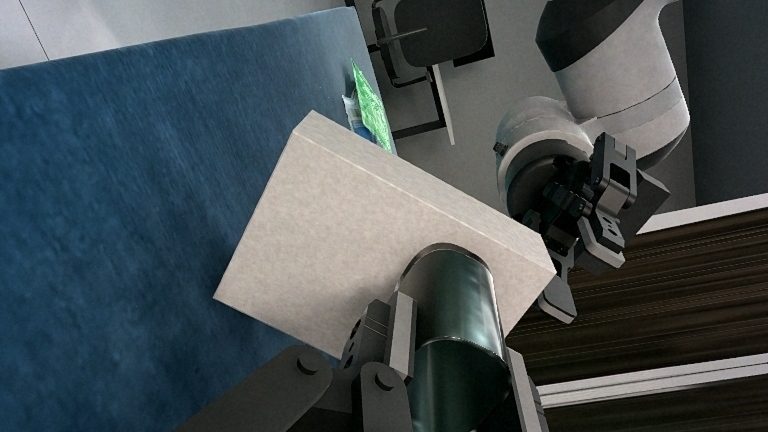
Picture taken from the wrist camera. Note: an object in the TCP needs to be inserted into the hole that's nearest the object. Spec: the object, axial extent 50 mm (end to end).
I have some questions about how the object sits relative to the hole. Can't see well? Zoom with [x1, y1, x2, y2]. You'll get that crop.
[280, 110, 590, 420]
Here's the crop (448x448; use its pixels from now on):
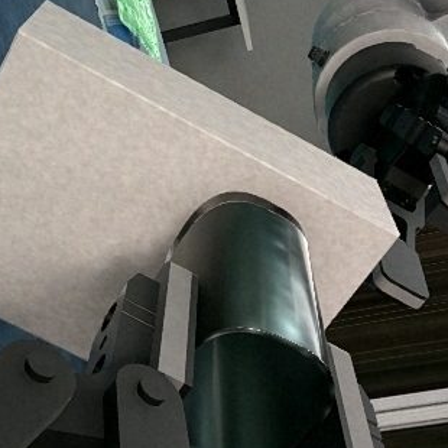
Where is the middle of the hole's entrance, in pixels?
[233, 258]
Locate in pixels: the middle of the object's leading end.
[235, 266]
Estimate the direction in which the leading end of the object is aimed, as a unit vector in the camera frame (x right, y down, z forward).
[0.09, -0.42, 0.90]
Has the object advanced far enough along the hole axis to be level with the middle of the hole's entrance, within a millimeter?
no
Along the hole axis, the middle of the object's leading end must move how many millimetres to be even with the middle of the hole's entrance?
11.4 mm
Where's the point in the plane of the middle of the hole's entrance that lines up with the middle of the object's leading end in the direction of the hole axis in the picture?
[234, 243]
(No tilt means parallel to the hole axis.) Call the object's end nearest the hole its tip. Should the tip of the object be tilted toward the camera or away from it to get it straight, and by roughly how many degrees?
Away from the camera, 1.5°
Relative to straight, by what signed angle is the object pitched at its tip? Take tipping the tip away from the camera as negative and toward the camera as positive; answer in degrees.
+1.5°
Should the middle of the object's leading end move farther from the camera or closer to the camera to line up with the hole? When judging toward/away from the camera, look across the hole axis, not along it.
farther
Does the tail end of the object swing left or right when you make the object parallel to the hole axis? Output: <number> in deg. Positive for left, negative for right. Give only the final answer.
-0.5
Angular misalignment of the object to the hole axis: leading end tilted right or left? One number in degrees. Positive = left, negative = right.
-0.5
